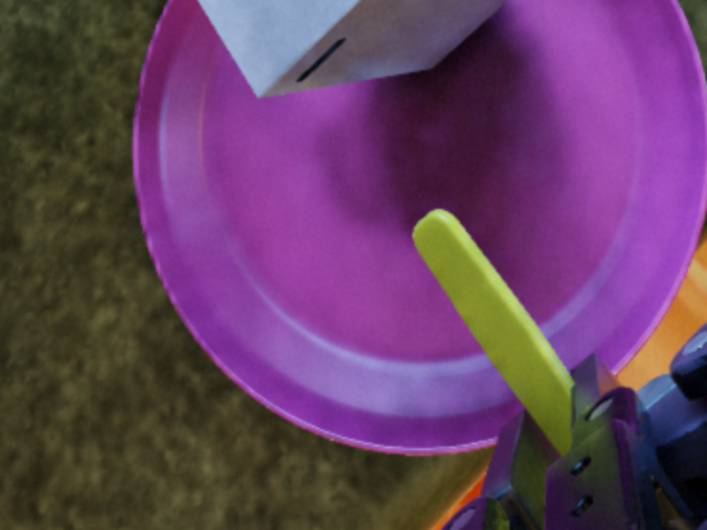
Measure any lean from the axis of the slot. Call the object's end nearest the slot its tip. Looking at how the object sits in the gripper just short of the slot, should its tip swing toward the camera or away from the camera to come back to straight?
Its tip should swing 4° away from the camera.
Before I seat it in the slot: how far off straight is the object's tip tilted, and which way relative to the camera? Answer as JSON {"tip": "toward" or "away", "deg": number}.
{"tip": "toward", "deg": 4}
